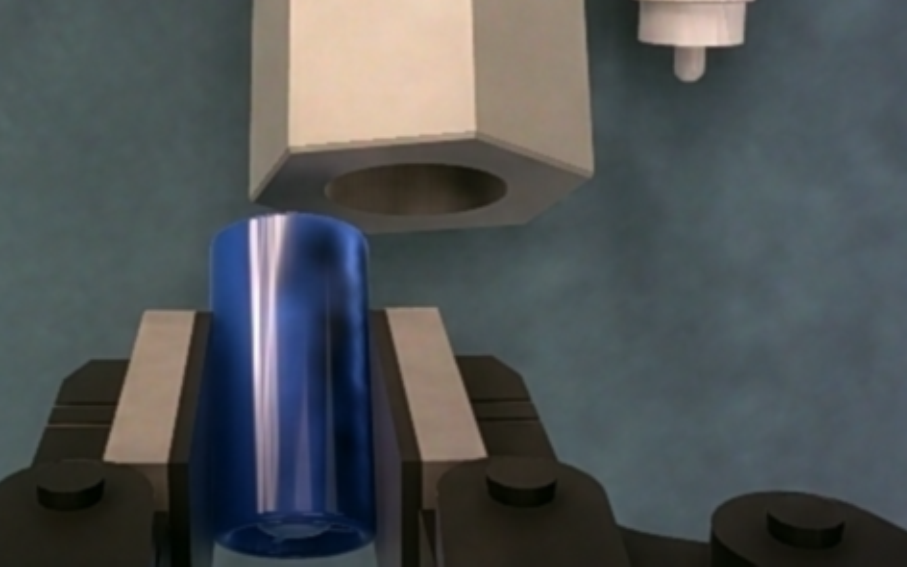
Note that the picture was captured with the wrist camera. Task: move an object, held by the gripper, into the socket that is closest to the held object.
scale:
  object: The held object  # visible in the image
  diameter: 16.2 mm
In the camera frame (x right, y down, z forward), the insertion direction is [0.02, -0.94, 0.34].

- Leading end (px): x=288, y=246
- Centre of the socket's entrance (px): x=415, y=190
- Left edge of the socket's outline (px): x=324, y=191
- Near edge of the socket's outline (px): x=419, y=163
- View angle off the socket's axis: 73 degrees
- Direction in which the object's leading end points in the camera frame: [0.00, -0.87, 0.50]
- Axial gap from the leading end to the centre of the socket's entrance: 6.1 mm
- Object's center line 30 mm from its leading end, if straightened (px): x=285, y=547
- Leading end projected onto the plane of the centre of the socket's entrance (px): x=289, y=190

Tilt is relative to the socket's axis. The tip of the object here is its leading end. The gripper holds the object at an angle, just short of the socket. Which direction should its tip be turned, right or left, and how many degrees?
Right, 2 degrees

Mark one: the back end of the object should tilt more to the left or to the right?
left

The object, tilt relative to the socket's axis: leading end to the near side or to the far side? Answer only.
Far side

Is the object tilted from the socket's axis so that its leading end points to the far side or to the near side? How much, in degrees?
Far side, 10 degrees
